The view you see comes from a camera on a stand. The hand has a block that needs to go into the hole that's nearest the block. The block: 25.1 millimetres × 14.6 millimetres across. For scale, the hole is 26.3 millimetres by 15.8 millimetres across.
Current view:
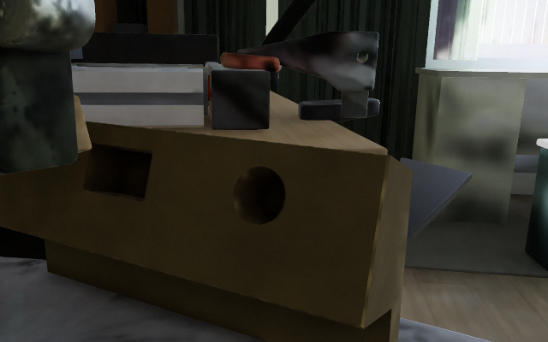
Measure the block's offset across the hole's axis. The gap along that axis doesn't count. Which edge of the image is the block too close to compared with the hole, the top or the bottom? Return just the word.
top
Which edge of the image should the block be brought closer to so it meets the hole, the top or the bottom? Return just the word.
bottom
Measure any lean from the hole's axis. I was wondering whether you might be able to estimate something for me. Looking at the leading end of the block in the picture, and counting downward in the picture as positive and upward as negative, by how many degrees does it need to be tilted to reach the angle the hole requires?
+14°
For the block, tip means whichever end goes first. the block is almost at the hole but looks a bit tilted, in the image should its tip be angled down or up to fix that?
its tip should be angled down.
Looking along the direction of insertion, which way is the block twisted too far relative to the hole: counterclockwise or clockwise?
counterclockwise
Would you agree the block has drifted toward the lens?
No
